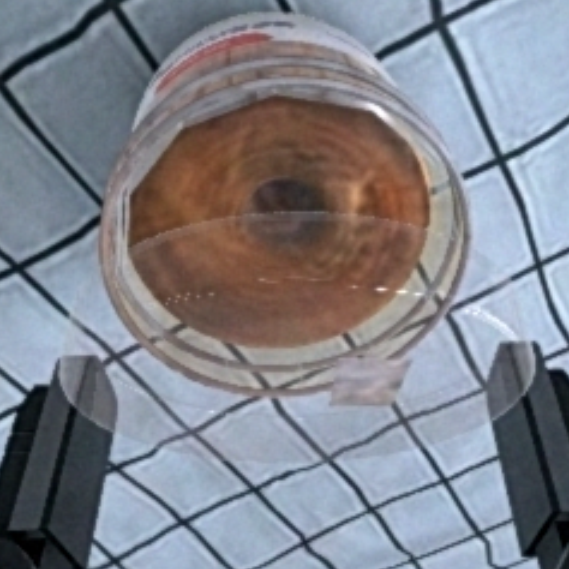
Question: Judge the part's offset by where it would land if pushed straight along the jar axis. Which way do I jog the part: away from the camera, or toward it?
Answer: toward
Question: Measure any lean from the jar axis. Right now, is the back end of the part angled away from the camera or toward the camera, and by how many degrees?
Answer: Away from the camera, 23 degrees
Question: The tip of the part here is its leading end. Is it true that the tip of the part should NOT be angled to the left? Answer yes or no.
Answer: no
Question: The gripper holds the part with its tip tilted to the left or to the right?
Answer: The tip is tilted to the right.
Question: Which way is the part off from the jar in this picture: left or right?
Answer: left
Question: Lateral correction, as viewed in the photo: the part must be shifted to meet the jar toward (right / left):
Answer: Right
